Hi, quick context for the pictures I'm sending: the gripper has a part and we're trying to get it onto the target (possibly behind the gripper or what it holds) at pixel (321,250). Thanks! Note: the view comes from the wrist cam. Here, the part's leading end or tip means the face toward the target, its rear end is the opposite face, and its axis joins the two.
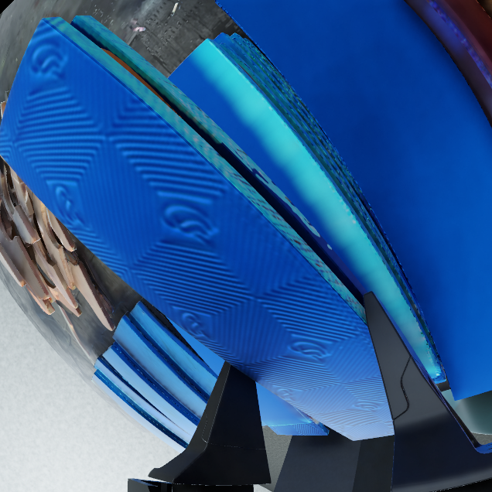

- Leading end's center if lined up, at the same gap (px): (302, 298)
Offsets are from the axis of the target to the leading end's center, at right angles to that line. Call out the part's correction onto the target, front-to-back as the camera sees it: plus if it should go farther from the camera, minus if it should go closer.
-1.9 mm
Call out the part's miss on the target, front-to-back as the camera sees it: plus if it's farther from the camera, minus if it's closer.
+1.9 mm
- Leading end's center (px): (297, 300)
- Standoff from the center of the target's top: 49.0 mm
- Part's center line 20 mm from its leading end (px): (293, 336)
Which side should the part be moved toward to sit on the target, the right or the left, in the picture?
right
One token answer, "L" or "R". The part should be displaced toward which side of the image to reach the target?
R
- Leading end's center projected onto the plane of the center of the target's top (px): (318, 252)
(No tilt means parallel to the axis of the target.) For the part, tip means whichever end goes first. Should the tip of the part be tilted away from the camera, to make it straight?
Yes
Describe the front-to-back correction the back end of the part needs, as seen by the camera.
Leaning toward the camera
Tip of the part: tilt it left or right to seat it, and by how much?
Right by 12°
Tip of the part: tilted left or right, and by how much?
Left by 12°
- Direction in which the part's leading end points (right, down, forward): [0.11, -0.72, 0.68]
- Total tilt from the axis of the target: 14°
